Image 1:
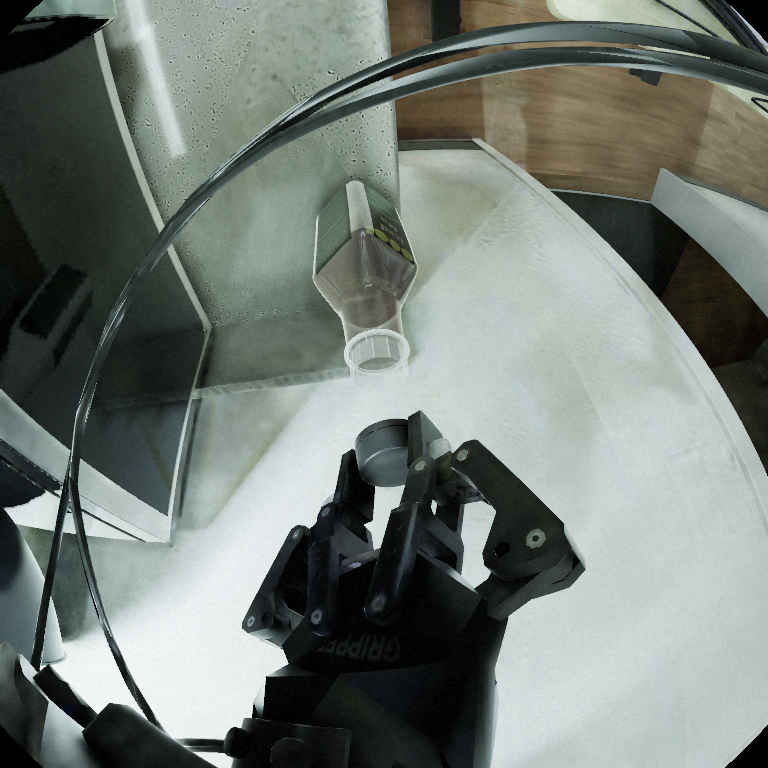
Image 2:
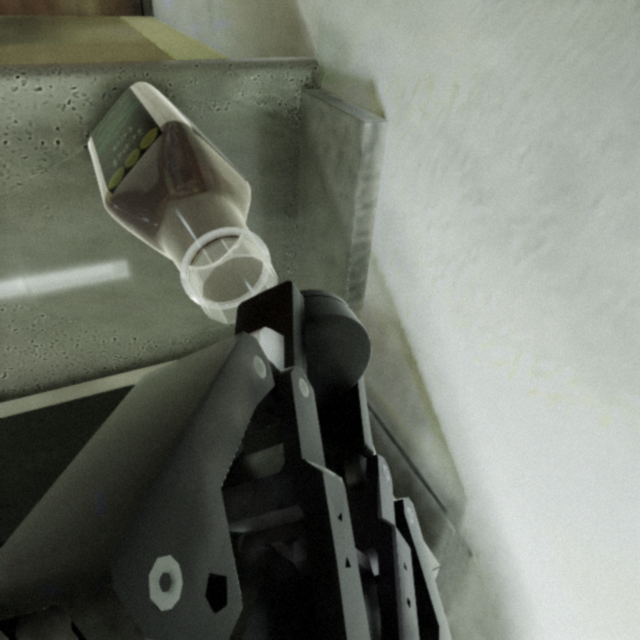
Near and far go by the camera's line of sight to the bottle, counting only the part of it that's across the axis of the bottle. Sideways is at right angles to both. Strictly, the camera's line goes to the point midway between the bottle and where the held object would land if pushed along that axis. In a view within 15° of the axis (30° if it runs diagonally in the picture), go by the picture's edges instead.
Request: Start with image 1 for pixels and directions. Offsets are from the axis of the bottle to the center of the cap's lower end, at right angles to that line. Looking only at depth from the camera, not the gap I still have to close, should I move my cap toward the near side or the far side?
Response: Toward the near side.
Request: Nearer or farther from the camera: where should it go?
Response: nearer
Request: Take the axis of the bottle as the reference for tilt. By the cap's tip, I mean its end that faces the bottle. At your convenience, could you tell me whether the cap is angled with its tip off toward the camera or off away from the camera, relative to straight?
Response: Away
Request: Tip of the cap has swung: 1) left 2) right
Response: 1
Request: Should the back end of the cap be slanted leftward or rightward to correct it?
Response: It should be slanted leftward.
